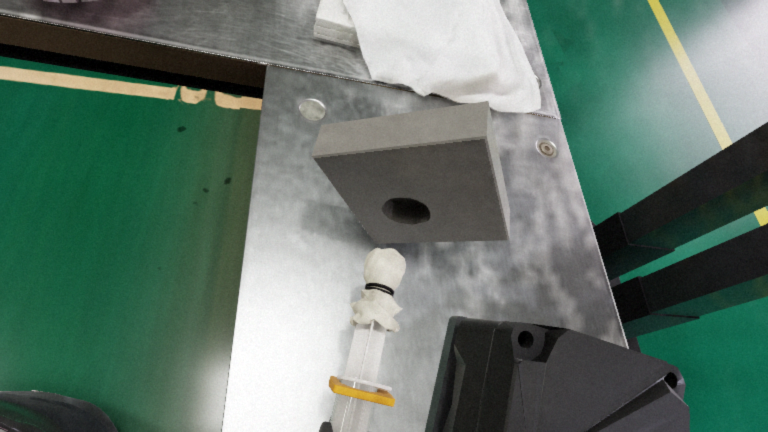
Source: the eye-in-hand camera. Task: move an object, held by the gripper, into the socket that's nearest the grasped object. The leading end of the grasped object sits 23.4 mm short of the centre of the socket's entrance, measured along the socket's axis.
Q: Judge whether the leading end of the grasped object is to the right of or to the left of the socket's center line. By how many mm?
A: Left, 5.1 mm
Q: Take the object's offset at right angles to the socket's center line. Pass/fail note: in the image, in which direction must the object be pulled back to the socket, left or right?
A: Right
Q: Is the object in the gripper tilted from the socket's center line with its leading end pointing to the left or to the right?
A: Right
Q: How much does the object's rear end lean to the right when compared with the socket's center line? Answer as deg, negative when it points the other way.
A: -3
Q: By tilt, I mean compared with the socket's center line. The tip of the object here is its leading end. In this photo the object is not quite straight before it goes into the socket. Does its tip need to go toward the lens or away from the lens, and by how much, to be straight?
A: Away from the lens, 7°
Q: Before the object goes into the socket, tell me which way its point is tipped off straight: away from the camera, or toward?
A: Toward
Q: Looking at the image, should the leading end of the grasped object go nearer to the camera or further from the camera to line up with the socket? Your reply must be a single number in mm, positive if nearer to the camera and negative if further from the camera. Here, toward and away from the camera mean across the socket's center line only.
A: -0.5
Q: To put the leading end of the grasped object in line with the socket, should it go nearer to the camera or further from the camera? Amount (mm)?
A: Further, 0.5 mm
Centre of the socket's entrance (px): [406, 211]
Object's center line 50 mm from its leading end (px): [365, 358]
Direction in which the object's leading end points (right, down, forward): [0.21, -0.89, 0.40]
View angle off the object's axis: 71°
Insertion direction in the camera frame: [0.16, -0.84, 0.51]
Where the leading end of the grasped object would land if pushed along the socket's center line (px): [396, 209]
